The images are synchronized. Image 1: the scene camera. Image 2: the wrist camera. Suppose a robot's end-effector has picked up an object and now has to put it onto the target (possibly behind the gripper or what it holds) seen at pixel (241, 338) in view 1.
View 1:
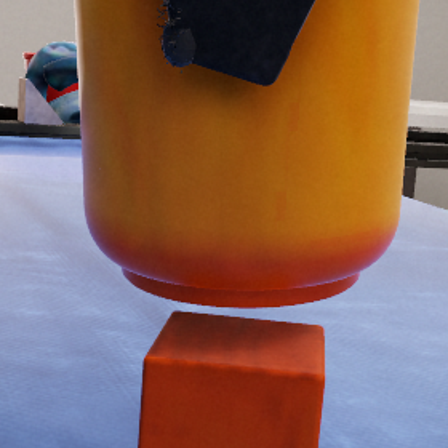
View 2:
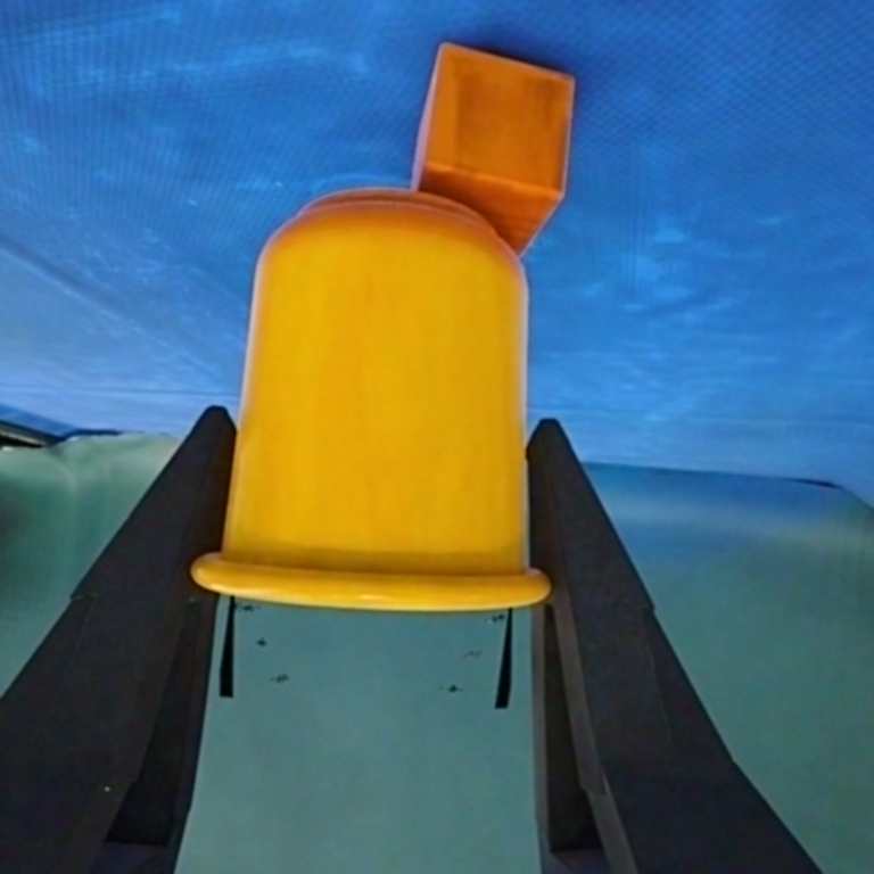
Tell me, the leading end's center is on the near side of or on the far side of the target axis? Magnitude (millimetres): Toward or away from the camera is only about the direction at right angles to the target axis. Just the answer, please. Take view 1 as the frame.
far side, 15 mm

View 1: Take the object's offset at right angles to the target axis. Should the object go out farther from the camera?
No

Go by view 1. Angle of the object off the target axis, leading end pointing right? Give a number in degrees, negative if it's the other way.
3

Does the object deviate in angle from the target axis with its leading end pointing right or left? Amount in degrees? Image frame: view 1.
right, 3 degrees

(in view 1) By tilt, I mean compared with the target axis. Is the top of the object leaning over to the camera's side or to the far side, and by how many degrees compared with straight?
To the camera's side, 4 degrees.

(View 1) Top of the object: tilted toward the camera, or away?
Toward

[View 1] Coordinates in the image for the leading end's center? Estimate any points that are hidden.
(240, 269)

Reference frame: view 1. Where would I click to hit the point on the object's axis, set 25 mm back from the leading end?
(244, 113)

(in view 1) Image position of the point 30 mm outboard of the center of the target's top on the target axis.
(258, 133)

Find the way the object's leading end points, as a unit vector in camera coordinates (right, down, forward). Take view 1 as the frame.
[-0.02, 0.96, 0.28]

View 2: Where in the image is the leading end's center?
(397, 240)

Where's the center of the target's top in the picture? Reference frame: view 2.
(477, 217)

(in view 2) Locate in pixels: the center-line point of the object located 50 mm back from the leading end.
(379, 506)

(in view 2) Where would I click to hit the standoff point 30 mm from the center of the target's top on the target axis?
(460, 366)

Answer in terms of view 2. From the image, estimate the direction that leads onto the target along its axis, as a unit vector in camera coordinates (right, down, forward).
[0.12, -0.97, 0.20]

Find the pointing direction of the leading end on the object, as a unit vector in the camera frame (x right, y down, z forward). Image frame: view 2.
[0.05, -0.99, 0.14]

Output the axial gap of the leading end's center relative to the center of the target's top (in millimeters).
7 mm

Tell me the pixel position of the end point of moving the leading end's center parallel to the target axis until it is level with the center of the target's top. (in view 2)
(402, 206)

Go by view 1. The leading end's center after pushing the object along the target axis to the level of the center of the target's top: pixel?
(237, 312)
